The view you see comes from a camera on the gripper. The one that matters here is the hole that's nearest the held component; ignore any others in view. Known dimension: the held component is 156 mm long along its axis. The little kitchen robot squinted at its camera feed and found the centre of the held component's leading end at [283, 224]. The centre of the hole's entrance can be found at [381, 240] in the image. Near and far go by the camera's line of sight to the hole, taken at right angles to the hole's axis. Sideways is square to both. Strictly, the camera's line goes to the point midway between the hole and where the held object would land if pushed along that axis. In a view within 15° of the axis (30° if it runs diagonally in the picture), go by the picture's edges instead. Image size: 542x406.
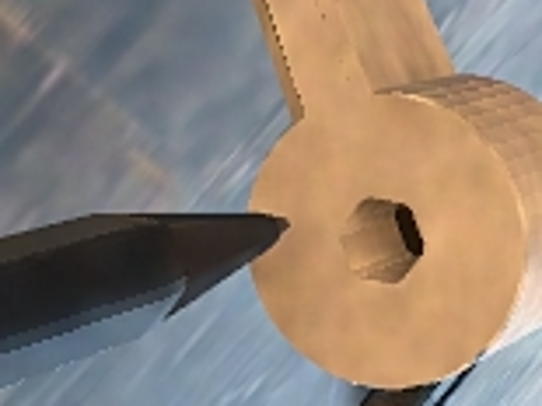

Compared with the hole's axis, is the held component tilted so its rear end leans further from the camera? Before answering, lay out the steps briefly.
If it were straight, the held component would be seen about 22° from end-on
It's seen about 26° from end-on
Its rear end leans 26 - 22 = 4° further from the camera, so its leading end points nearer to the camera
So: yes

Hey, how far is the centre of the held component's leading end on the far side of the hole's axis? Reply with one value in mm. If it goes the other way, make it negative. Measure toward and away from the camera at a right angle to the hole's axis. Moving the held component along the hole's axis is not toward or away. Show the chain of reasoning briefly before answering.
Leading end at [283, 224], hole at [381, 240]
Gap along the axis ≈ 11.4 mm
Pushed straight in, it lands at [343, 205]
Its miss has a component of 24.3 px further from the camera
Scale that way ≈ 13.76 px/mm
Offset = 24.3 / 13.76 = 1.8 mm
So: 1.8

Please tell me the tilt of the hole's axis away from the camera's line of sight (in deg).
20

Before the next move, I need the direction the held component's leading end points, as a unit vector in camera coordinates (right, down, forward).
[0.45, 0.00, 0.90]

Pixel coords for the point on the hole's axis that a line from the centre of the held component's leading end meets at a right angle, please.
[323, 262]
